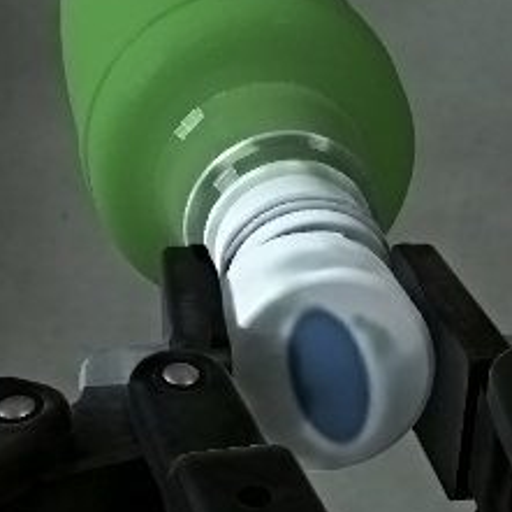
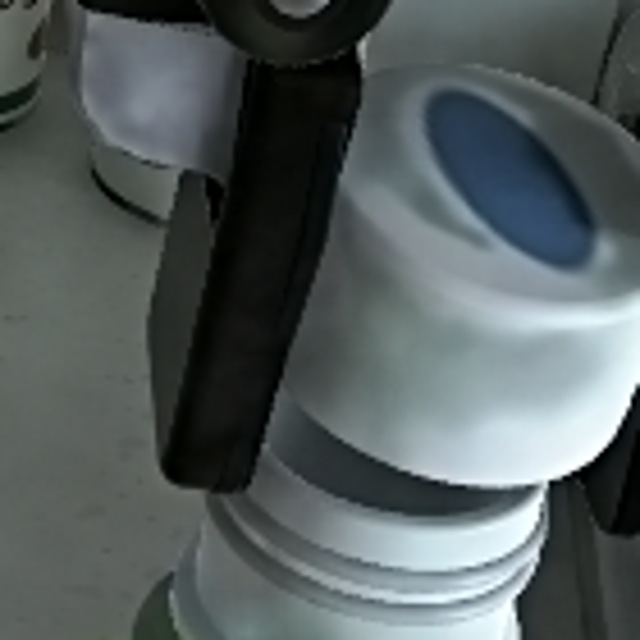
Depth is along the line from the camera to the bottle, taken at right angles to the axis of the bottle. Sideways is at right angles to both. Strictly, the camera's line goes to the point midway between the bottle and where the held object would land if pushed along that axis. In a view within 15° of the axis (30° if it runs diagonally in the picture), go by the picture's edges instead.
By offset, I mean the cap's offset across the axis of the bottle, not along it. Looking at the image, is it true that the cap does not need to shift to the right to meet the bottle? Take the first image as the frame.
No
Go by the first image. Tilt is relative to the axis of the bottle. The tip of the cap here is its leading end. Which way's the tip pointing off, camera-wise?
Away from the camera.
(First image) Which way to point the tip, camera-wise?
Toward the camera.
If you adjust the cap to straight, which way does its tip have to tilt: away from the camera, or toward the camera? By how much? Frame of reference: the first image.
Toward the camera, 10 degrees
